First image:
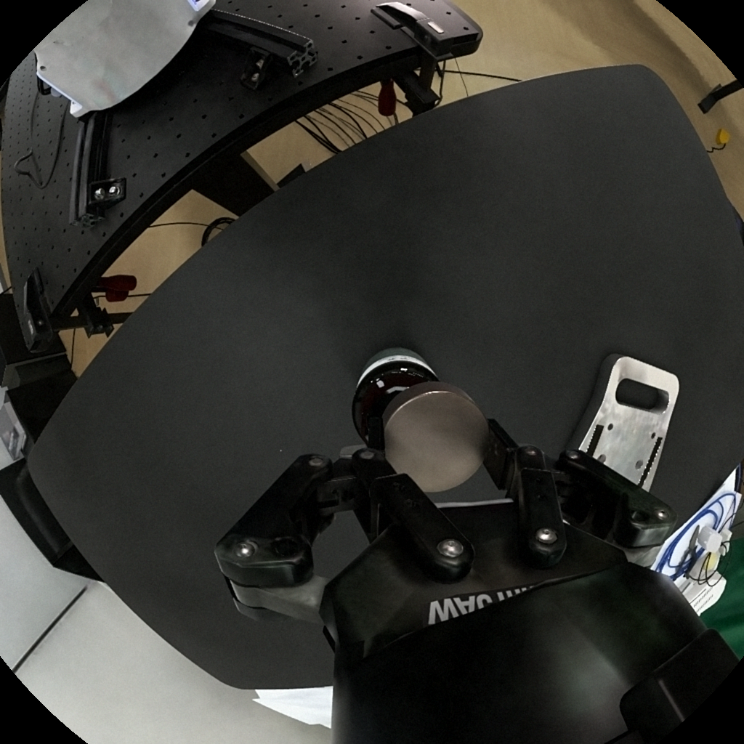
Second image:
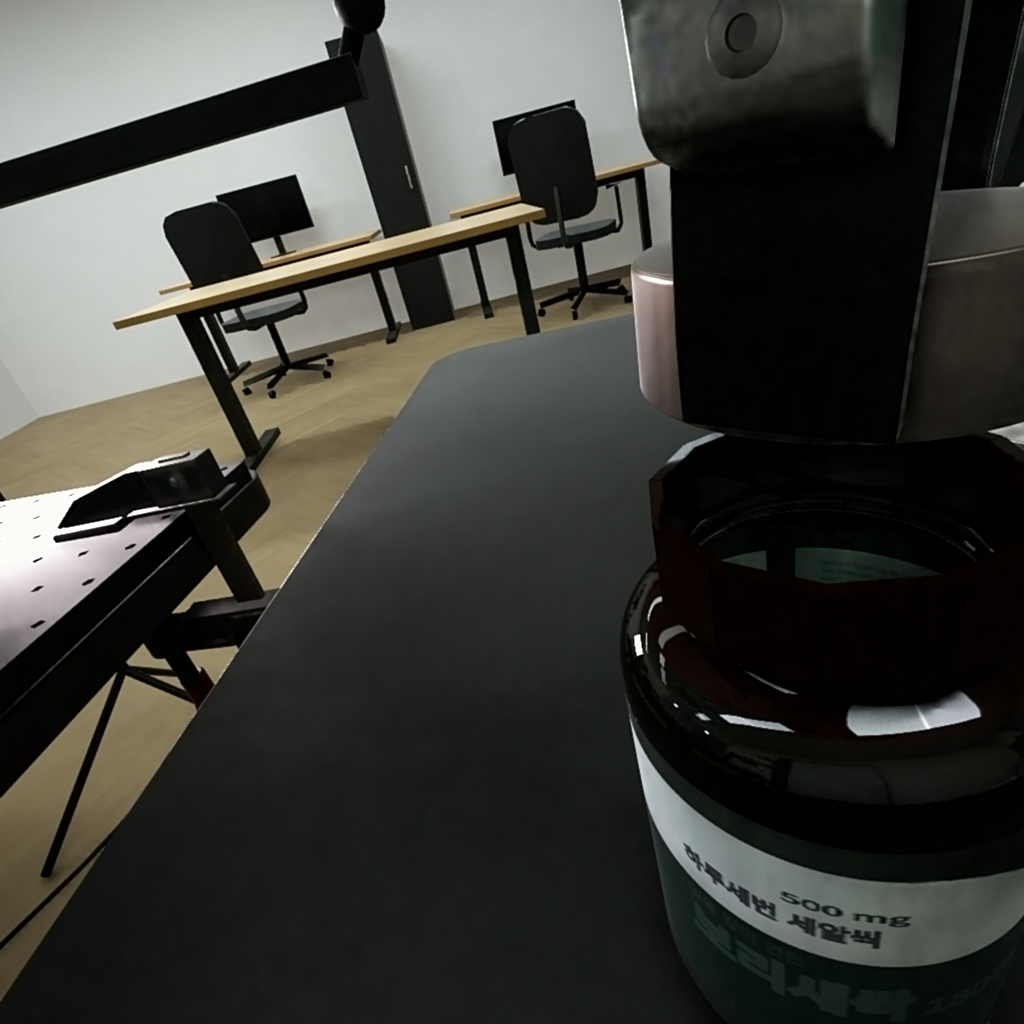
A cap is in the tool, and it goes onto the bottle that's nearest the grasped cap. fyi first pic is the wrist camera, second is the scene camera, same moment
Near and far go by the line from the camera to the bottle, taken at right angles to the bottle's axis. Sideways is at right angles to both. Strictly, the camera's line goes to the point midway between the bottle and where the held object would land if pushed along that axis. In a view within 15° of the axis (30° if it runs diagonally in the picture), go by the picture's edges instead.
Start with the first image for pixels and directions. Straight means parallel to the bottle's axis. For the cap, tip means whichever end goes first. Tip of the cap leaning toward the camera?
Yes

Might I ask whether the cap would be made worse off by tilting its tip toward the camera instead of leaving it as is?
Yes

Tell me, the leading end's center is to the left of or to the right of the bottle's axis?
right

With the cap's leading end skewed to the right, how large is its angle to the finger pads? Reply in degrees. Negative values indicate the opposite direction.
-0.1

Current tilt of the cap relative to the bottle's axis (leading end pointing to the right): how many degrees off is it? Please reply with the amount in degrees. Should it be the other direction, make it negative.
-1.2
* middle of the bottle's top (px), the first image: (403, 427)
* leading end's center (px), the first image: (430, 430)
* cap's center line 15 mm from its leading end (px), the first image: (435, 443)
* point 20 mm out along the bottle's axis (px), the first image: (405, 442)
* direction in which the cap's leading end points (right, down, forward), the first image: [0.00, -0.23, 0.97]
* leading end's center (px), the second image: (834, 364)
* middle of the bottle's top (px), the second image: (827, 480)
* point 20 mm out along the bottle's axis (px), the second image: (832, 333)
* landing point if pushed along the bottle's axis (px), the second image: (831, 434)
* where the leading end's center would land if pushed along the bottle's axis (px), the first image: (427, 423)

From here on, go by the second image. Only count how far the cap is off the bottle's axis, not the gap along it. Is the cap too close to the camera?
No.

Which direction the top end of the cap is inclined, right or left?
It is inclined to the right.

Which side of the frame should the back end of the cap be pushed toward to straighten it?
Left
